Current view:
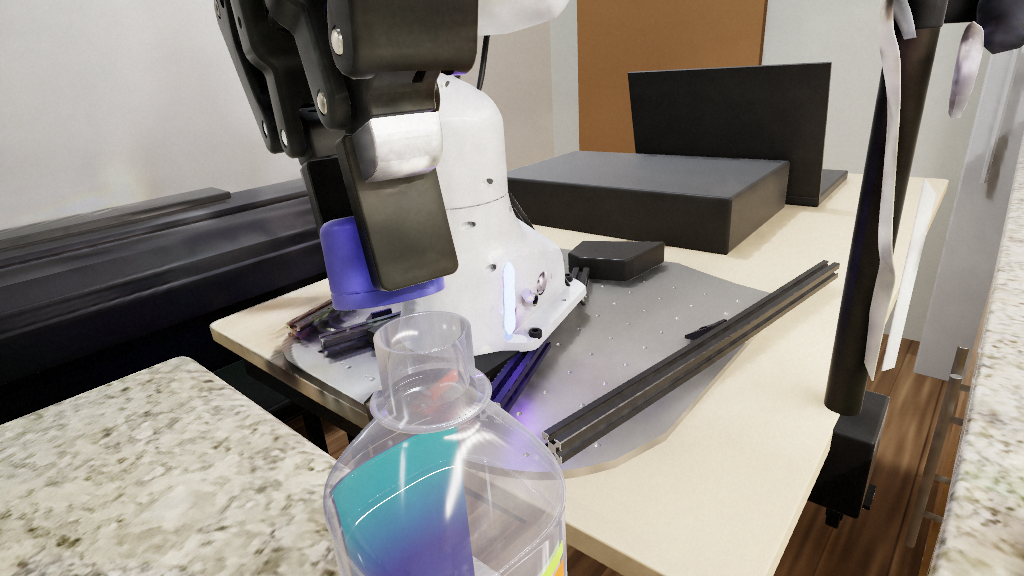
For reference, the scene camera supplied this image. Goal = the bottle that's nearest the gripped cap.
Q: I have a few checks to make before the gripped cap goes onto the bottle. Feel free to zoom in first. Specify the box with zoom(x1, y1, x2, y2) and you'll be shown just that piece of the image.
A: zoom(270, 190, 550, 470)
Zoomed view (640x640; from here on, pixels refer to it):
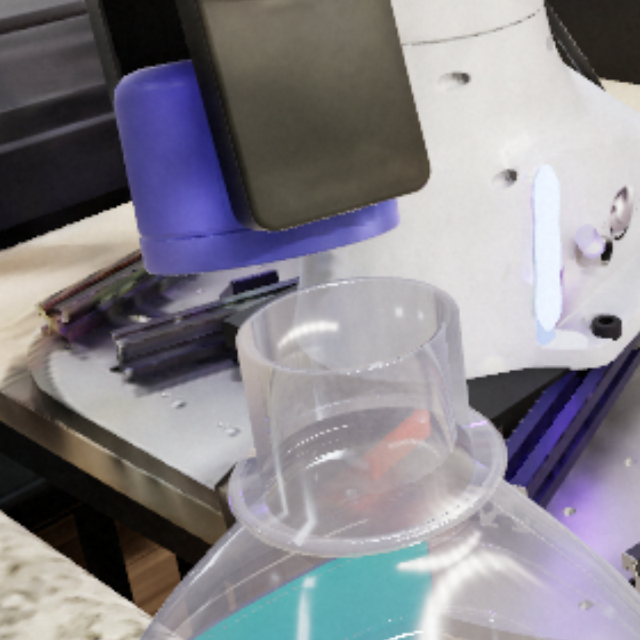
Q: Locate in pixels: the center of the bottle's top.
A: [348, 323]
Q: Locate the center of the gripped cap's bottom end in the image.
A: [275, 246]
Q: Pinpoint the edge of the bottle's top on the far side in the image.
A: [339, 278]
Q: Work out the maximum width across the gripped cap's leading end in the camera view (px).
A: 259 px
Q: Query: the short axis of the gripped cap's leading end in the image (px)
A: 30 px
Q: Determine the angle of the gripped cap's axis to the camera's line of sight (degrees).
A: 83°
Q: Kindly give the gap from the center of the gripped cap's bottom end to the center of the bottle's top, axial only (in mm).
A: 5 mm
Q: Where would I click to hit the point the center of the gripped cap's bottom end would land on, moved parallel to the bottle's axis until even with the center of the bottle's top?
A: [281, 281]
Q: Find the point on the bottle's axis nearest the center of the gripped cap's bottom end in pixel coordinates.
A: [343, 284]
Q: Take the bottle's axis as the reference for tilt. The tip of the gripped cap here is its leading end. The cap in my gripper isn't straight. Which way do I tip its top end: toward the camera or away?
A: Toward the camera.
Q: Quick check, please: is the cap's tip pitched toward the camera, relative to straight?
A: Yes
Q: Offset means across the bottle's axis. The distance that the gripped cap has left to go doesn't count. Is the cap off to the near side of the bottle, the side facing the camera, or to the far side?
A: far
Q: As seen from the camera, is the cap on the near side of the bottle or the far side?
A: far
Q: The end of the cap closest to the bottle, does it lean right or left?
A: It leans right.
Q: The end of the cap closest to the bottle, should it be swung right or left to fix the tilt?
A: It should be swung left.
